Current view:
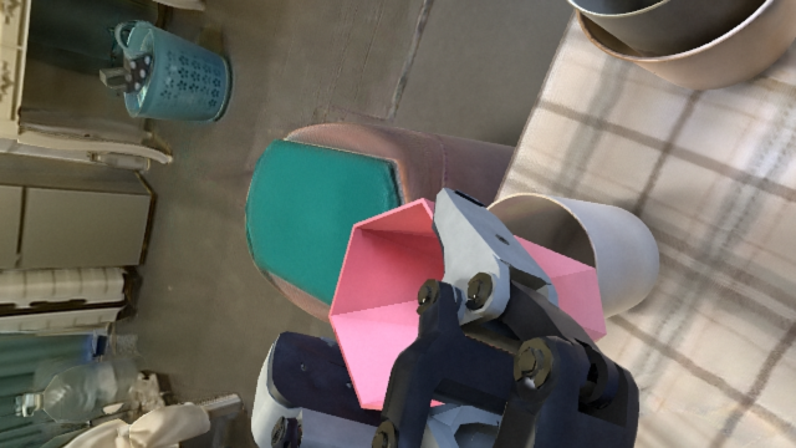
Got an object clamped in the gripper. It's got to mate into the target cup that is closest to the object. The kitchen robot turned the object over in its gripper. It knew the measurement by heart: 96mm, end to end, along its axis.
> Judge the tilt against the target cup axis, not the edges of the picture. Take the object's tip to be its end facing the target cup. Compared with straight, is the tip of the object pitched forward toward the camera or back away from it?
The tip is pitched forward toward the camera.
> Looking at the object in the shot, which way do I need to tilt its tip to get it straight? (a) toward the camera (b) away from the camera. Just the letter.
b
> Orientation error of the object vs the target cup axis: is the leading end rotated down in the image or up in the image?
Down
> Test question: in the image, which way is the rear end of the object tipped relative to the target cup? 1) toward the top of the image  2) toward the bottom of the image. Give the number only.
1
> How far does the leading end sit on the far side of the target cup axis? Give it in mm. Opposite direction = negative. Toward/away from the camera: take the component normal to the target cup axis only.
-12.2
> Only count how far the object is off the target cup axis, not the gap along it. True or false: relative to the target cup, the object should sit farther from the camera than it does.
True
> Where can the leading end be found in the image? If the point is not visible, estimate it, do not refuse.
(550, 306)
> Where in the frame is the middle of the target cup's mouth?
(523, 266)
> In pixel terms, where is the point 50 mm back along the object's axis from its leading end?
(481, 306)
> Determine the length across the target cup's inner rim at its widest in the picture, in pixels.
146 px
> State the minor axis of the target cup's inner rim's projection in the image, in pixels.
130 px
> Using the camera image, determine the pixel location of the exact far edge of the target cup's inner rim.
(466, 277)
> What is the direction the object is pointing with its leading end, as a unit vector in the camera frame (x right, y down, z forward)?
[0.75, 0.12, 0.65]
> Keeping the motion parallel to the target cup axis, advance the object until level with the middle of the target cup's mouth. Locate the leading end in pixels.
(555, 305)
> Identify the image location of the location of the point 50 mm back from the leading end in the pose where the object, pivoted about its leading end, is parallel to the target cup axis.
(489, 320)
